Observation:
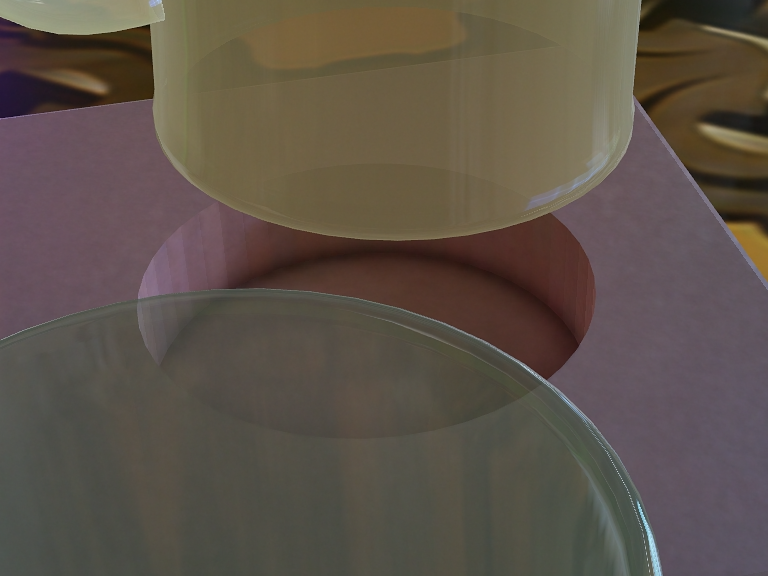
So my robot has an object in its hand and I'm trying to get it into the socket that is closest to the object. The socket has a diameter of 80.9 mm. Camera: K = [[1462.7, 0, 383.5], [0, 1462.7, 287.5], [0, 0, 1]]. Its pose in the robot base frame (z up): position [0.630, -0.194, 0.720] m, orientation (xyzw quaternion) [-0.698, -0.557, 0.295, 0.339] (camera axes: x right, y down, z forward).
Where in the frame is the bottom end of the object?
(393, 108)
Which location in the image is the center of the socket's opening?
(366, 283)
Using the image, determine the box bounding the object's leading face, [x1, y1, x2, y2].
[155, 3, 631, 244]
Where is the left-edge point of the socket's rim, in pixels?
(138, 293)
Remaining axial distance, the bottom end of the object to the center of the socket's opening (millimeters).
33.5 mm
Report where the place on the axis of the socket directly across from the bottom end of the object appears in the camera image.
(357, 119)
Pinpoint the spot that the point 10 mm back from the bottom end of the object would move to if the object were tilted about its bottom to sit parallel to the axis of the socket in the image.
(391, 54)
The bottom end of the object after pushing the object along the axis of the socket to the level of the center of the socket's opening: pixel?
(398, 271)
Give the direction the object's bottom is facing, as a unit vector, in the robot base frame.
[-0.01, -0.04, -1.00]
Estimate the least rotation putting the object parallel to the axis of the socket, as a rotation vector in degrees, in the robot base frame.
[2, 0, 0]
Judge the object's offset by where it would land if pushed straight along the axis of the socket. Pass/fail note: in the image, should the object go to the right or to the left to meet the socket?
To the left
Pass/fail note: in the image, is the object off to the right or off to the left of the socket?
Off to the right
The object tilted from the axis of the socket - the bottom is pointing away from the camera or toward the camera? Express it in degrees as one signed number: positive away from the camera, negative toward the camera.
0.0
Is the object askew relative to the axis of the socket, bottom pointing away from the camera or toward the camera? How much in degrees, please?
0.0°
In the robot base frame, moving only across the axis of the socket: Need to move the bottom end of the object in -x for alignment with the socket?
No
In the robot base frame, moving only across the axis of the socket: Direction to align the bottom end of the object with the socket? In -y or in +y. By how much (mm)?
6.4 mm -y
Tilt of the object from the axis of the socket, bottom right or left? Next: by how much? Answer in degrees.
2.3° left
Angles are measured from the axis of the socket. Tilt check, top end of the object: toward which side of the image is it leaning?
Right
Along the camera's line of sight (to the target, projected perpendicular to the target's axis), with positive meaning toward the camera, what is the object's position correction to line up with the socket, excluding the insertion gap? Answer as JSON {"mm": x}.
{"mm": 3.3}
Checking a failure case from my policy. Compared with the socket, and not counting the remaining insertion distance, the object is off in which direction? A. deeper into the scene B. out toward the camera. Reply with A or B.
A
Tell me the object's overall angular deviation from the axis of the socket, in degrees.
2.3
